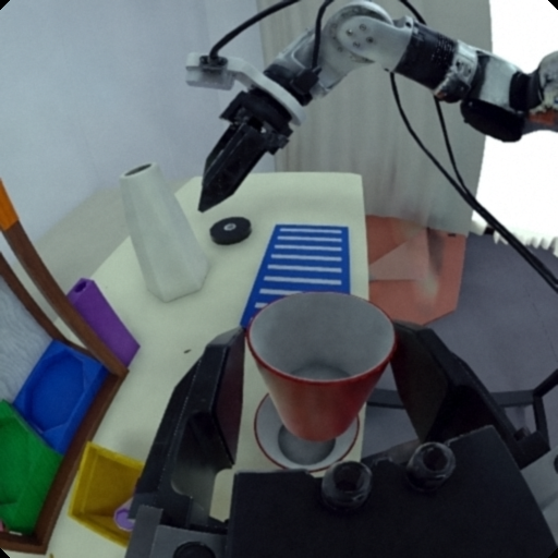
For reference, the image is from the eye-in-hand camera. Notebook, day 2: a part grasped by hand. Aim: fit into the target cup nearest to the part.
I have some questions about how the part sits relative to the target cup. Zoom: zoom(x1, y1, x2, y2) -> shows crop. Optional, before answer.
zoom(180, 298, 440, 558)
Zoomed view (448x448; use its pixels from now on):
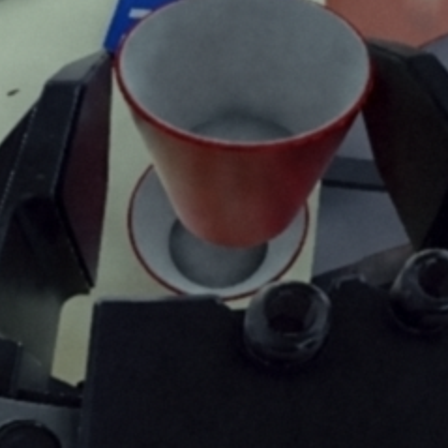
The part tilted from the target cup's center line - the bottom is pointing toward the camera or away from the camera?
toward
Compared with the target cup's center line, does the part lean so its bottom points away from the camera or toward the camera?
toward
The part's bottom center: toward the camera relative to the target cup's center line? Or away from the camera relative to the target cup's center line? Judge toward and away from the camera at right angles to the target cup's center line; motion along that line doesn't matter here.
away
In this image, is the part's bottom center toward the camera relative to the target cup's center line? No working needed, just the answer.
no
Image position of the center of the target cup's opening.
[218, 214]
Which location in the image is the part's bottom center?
[237, 194]
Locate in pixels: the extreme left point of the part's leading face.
[173, 191]
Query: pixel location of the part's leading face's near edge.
[235, 248]
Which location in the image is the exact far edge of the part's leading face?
[238, 147]
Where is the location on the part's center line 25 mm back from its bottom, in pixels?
[241, 134]
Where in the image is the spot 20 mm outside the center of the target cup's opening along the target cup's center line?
[218, 192]
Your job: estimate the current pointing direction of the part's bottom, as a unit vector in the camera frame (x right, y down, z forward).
[0.06, 0.90, 0.44]
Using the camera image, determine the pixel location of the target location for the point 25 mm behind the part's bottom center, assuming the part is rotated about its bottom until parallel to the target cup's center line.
[240, 158]
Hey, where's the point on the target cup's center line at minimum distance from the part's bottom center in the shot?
[218, 203]
